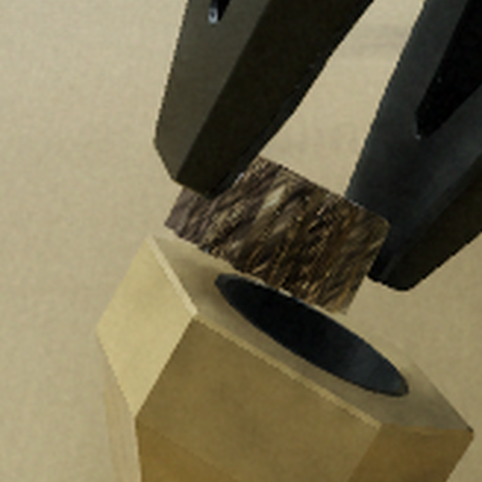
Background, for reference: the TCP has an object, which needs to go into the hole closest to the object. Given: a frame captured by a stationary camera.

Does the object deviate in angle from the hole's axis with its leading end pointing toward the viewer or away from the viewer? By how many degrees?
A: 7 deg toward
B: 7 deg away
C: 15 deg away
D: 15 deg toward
A
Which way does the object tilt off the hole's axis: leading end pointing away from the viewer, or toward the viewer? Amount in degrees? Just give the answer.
7 deg toward
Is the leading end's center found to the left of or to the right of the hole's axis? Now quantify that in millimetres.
9 mm left
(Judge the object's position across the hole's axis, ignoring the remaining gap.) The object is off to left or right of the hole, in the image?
Left
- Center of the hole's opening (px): (313, 333)
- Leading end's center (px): (255, 269)
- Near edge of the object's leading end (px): (246, 275)
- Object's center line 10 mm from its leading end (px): (298, 182)
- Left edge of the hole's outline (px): (225, 281)
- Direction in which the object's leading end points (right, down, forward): [-0.45, 0.88, 0.13]
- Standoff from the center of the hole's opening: 3 mm
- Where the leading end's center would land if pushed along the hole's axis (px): (239, 297)
